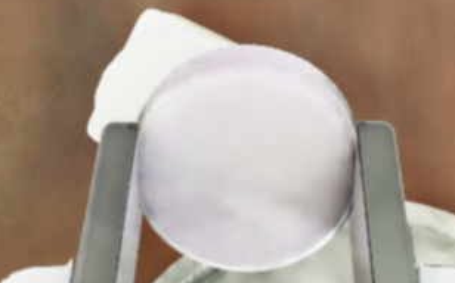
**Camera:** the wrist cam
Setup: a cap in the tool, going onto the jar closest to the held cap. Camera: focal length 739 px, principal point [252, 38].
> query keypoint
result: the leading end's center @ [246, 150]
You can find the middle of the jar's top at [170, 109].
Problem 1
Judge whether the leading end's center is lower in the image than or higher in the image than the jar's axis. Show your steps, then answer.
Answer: Leading end at [246, 150], jar at [170, 109]
Gap along the axis ≈ 41.1 mm
Pushed straight on, it lands at [245, 124]
Its miss has a component of 15.3 px toward the bottom of the picture
Scale that way ≈ 3.92 px/mm
Offset = 15.3 / 3.92 = 3.9 mm
Final answer: Lower

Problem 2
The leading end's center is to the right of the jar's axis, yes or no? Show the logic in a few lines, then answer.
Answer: Leading end at [246, 150], jar at [170, 109]
Gap along the axis ≈ 41.1 mm
Pushed straight on, it lands at [245, 124]
Its miss has a component of 75.1 px to the right
Scale that way ≈ 3.94 px/mm
Offset = 75.1 / 3.94 = 19.1 mm
Final answer: Yes

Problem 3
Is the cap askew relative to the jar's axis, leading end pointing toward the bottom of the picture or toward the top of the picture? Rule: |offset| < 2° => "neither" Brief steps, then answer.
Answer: Leading end at [246, 150]
10 mm back along its center line: [246, 172]
If it were straight, that would be at [246, 158]
The difference has a component of 14.4 px toward the bottom of the picture
At about 5.38 px/mm, that's 14.4 / 5.38 = 2.7 mm
Its back end leans asin(2.7 / 10) = 16° that way, so its leading end points toward the top of the picture
Final answer: Up

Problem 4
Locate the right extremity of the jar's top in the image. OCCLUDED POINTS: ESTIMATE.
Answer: [246, 109]

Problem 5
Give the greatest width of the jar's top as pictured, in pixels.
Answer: 153 px

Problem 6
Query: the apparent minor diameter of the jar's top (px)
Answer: 150 px

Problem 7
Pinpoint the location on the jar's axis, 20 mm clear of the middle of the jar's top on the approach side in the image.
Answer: [161, 118]

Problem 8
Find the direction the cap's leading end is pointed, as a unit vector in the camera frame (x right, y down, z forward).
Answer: [-0.02, -0.27, 0.96]
